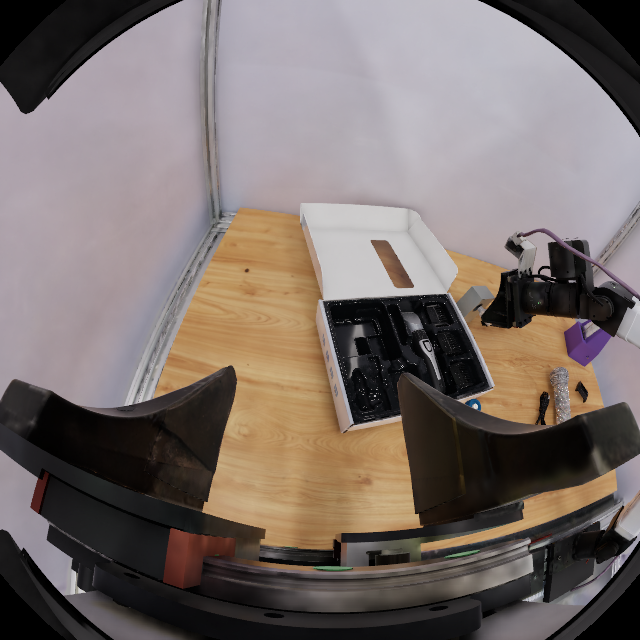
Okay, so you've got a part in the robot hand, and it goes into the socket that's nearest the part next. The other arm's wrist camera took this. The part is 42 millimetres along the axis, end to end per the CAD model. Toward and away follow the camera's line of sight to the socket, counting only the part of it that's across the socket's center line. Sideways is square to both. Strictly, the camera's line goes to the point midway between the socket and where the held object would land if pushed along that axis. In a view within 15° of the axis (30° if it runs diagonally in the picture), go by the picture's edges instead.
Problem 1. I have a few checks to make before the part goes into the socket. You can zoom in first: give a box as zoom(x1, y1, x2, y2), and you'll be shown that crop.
zoom(440, 270, 540, 370)
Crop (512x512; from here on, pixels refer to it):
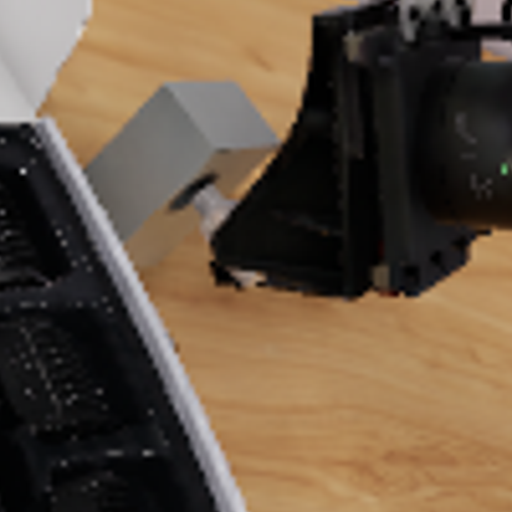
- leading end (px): [201, 193]
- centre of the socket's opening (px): [192, 192]
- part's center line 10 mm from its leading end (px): [216, 212]
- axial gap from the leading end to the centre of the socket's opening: 2.6 mm
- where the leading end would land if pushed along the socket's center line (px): [197, 188]
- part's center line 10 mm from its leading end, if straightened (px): [215, 213]

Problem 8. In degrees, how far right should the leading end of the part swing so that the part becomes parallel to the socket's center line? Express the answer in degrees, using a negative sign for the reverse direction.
+3
